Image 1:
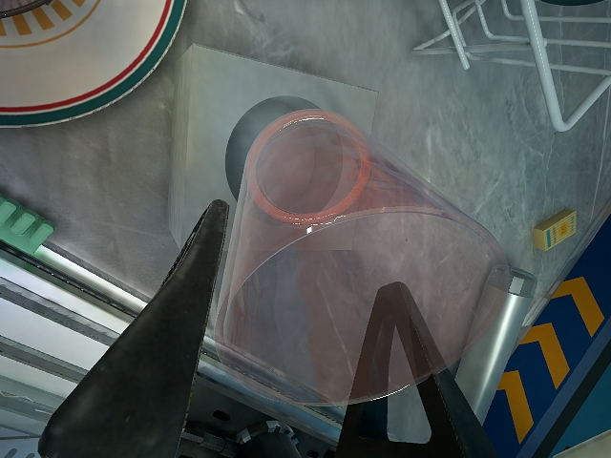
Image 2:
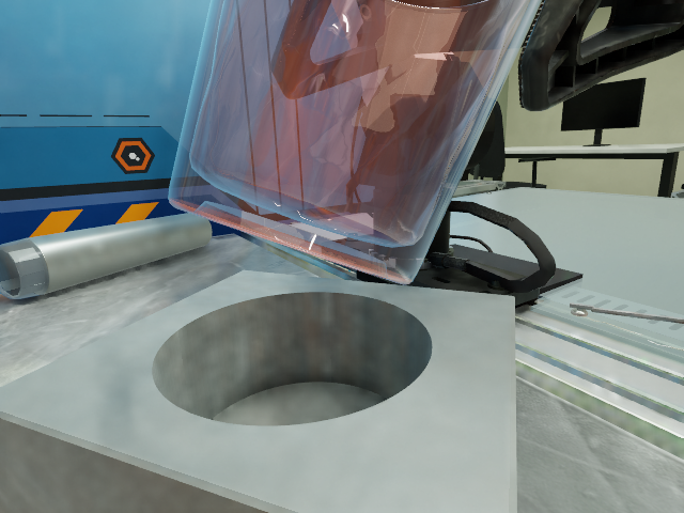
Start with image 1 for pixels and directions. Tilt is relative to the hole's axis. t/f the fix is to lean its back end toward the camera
false
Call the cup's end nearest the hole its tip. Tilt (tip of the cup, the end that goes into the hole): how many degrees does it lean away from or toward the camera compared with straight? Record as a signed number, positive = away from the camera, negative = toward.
11.3°
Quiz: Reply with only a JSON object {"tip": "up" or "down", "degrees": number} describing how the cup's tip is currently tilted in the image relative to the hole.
{"tip": "up", "degrees": 24.0}
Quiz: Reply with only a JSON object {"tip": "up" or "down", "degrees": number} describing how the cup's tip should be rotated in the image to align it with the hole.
{"tip": "down", "degrees": 24.0}
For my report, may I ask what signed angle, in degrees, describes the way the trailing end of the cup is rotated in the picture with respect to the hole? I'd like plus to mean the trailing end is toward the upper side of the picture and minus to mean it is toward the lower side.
-24.0°
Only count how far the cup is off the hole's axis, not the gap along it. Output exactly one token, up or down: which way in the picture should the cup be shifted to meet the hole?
up
